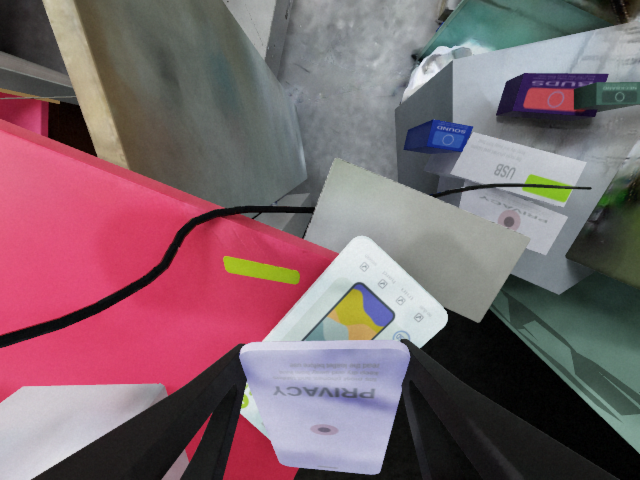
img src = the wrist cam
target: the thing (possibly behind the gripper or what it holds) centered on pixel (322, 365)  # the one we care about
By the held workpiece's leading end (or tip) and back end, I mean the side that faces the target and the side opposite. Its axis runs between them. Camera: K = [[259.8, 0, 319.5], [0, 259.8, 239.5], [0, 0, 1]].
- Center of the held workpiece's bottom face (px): [325, 421]
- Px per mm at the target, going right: 1.6
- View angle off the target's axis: 43°
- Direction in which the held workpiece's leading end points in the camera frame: [0.06, -0.58, 0.81]
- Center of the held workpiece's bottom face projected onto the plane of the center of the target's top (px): [327, 379]
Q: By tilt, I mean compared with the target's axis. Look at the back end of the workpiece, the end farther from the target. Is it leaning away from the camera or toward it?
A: Away
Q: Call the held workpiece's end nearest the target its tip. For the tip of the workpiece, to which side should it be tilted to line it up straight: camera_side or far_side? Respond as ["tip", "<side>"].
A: ["tip", "far_side"]
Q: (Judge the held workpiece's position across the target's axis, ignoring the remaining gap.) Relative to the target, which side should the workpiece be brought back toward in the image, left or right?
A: Left
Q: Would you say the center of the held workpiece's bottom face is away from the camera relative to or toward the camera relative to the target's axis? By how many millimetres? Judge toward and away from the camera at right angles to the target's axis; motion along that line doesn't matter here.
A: Away, 10.9 mm
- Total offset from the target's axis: 11.4 mm
